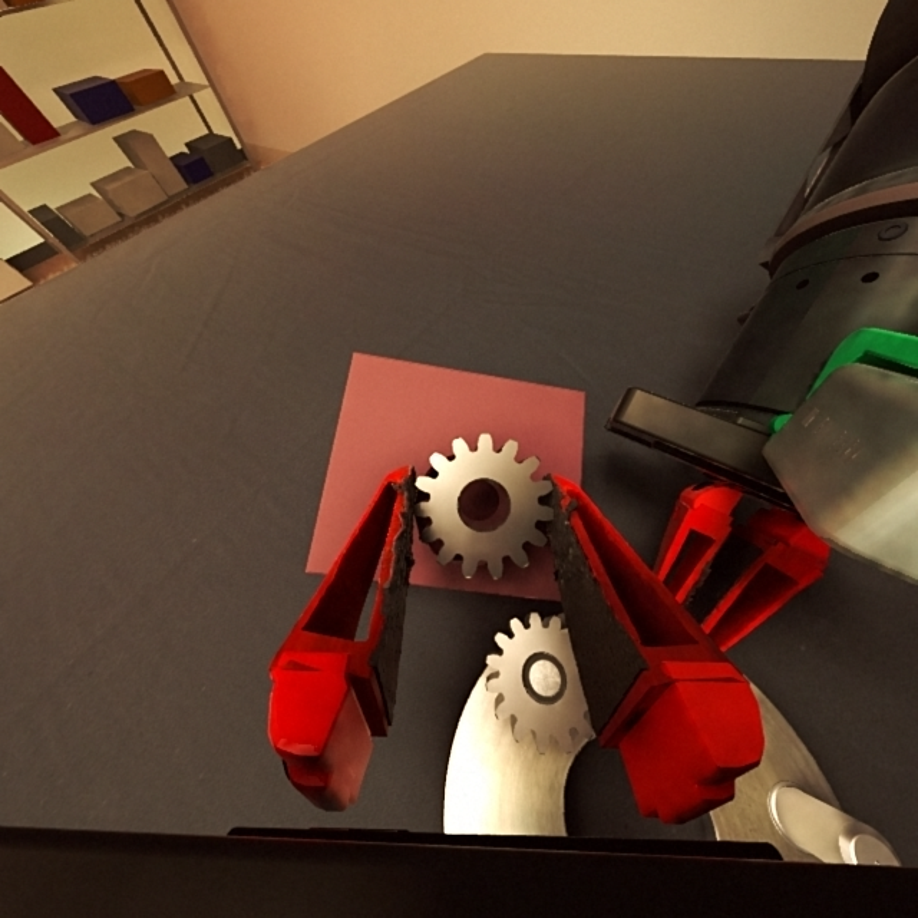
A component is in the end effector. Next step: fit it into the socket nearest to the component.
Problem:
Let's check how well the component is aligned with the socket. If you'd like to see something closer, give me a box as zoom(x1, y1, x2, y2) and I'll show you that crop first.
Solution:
zoom(370, 390, 590, 610)
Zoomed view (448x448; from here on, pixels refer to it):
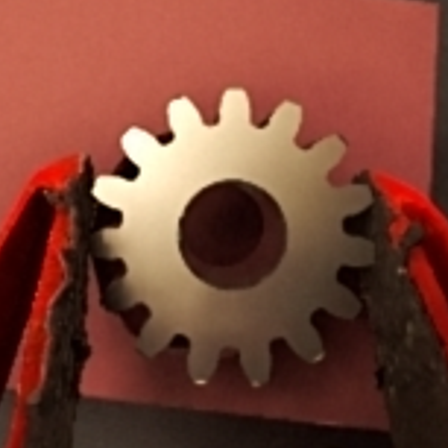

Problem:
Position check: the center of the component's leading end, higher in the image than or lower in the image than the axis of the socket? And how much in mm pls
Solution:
higher, 2.3 mm

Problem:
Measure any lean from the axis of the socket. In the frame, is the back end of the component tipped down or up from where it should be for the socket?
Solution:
down

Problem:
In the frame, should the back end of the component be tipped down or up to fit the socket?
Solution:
up

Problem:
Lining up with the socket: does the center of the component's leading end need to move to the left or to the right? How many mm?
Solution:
left, 2.3 mm

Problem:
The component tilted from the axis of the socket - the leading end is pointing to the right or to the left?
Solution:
right

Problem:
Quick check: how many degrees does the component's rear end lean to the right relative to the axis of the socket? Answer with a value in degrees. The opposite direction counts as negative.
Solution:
-7

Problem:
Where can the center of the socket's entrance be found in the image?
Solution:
x=203, y=239

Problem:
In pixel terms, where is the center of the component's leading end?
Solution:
x=222, y=224

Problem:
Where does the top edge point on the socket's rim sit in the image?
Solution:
x=202, y=127

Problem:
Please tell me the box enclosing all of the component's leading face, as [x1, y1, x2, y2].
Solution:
[105, 109, 337, 342]

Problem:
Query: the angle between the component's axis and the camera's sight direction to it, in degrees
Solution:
5°

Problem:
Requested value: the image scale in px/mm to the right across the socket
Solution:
5.2

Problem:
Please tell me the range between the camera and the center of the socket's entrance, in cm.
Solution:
12.5 cm

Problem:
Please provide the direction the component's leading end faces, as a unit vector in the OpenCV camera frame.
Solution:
[0.01, 0.08, 1.00]

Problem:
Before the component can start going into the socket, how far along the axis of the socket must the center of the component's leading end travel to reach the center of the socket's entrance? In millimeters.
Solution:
Can't tell exactly from nearly end-on: roughly 0 to 10 mm. A look from the side would settle it.

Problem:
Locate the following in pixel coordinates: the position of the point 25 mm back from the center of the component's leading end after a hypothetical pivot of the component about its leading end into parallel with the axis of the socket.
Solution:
x=252, y=212

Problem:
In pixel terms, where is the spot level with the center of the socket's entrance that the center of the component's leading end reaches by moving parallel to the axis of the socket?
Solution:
x=215, y=227

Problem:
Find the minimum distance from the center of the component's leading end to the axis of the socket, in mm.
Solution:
3.2 mm
